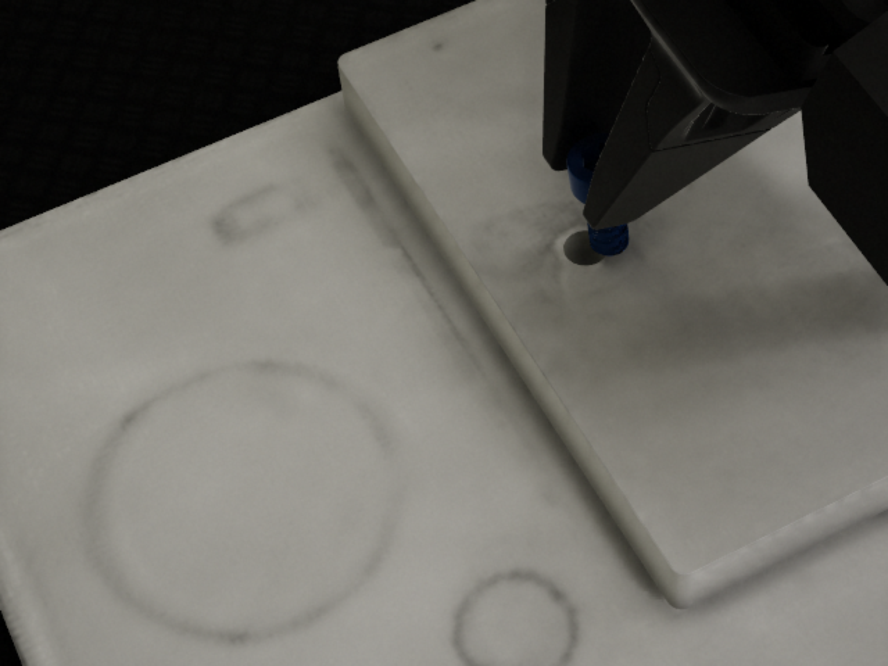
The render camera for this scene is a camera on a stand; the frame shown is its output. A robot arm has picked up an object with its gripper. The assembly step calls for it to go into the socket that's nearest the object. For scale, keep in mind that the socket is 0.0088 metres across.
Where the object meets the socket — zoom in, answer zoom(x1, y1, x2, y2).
zoom(540, 190, 690, 340)
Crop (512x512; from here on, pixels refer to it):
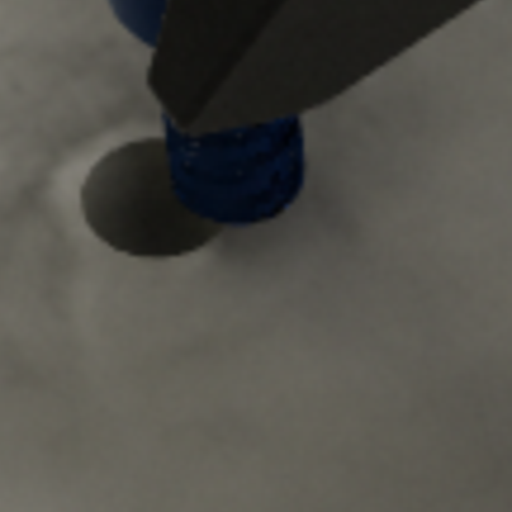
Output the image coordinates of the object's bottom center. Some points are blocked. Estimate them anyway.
(238, 174)
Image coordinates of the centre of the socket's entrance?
(157, 196)
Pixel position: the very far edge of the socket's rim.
(156, 138)
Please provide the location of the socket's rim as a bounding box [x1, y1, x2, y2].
[83, 139, 231, 255]
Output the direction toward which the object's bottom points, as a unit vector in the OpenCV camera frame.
[0.14, 0.53, 0.84]
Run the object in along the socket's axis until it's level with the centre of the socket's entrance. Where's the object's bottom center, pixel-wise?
(238, 189)
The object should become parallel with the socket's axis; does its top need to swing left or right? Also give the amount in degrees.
right, 4 degrees
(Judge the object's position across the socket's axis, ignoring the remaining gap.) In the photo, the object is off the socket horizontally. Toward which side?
The right side
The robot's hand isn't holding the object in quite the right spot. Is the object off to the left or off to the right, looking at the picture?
It's off to the right.
